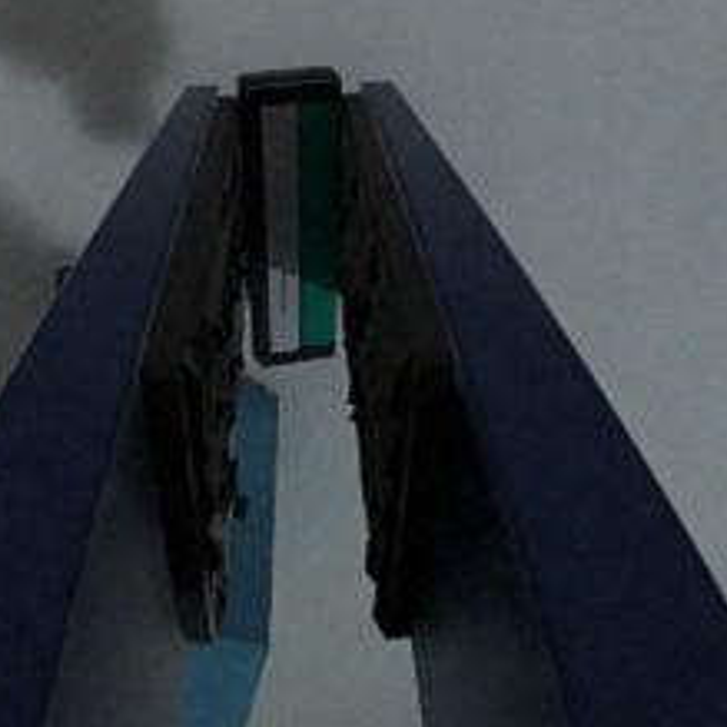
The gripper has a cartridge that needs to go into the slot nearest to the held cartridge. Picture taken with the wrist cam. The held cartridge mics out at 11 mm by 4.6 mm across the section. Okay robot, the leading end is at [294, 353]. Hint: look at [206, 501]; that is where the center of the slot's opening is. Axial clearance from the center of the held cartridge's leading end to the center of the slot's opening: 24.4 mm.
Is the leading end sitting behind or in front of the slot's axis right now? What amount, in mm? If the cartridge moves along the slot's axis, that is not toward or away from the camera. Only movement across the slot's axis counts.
Behind, 3 mm
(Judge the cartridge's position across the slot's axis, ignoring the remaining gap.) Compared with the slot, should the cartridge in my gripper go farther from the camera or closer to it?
It should go closer to the camera.
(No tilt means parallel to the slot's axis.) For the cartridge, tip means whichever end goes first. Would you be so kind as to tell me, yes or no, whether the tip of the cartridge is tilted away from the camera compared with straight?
Yes
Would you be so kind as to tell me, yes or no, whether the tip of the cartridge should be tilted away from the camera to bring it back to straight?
No
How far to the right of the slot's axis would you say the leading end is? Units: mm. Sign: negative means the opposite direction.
8
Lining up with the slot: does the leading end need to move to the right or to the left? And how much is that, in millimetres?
Left, 8 mm
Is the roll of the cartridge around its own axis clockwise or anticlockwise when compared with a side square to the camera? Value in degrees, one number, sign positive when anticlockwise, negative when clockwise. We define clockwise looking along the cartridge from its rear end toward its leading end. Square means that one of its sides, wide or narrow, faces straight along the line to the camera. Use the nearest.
12
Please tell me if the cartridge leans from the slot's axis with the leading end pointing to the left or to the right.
Right
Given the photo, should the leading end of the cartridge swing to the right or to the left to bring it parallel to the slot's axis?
Left
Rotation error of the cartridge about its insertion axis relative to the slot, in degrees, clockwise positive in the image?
-14
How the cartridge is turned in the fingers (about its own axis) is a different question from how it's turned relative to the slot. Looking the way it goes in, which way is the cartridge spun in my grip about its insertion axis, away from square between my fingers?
Counterclockwise
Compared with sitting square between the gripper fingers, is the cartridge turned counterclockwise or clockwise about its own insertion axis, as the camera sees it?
Counterclockwise
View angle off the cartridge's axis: 49°
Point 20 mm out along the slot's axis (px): [229, 380]
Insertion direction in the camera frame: [-0.19, 0.96, 0.23]
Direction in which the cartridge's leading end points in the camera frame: [0.03, 0.87, 0.49]
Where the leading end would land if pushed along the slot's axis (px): [260, 501]
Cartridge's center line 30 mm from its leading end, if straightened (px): [342, 129]
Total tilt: 20°
